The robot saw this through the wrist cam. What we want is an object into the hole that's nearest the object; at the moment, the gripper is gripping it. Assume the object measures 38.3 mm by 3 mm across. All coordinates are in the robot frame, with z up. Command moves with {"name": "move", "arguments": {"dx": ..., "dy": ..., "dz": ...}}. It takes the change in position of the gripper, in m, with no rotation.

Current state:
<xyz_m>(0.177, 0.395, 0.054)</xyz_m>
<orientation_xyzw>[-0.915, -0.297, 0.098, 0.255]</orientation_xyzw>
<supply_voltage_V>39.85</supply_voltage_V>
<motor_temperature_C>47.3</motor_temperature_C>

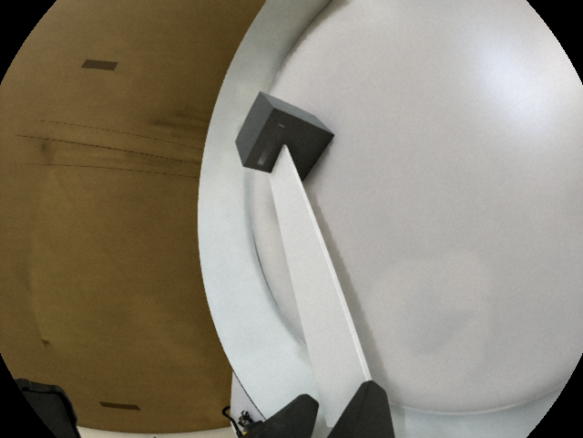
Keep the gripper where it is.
{"name": "move", "arguments": {"dx": 0.000, "dy": 0.000, "dz": 0.000}}
